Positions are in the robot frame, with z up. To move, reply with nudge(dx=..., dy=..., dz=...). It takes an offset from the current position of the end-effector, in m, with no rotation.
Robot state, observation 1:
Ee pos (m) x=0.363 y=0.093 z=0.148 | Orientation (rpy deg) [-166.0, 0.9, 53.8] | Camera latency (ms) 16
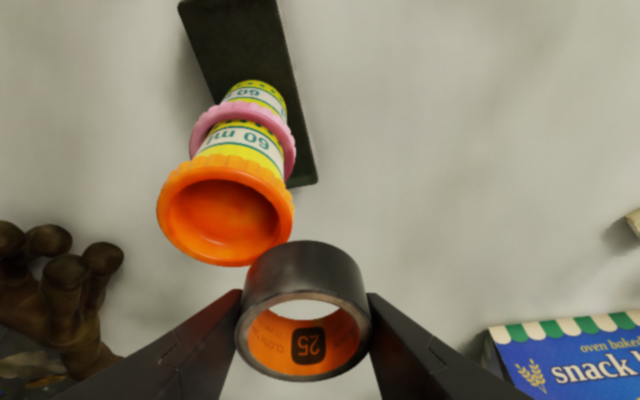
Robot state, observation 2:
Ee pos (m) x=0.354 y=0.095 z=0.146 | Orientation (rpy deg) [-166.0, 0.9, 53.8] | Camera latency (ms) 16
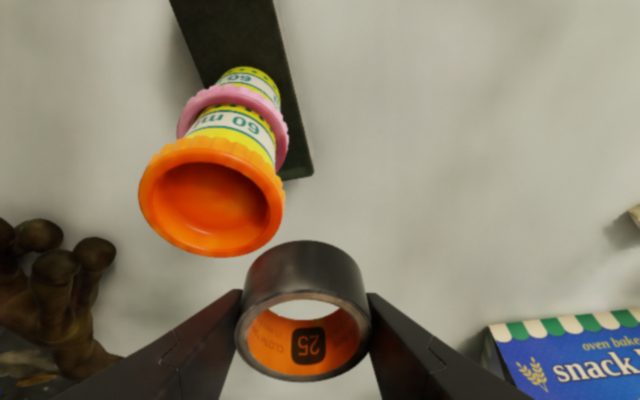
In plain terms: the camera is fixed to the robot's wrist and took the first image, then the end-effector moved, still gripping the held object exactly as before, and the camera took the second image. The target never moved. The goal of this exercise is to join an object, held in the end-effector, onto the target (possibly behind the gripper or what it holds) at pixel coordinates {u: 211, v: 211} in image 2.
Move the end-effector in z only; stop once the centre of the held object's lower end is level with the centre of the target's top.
nudge(dx=0.000, dy=0.000, dz=-0.008)

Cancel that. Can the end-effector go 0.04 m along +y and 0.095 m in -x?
nudge(dx=-0.095, dy=0.040, dz=0.000)
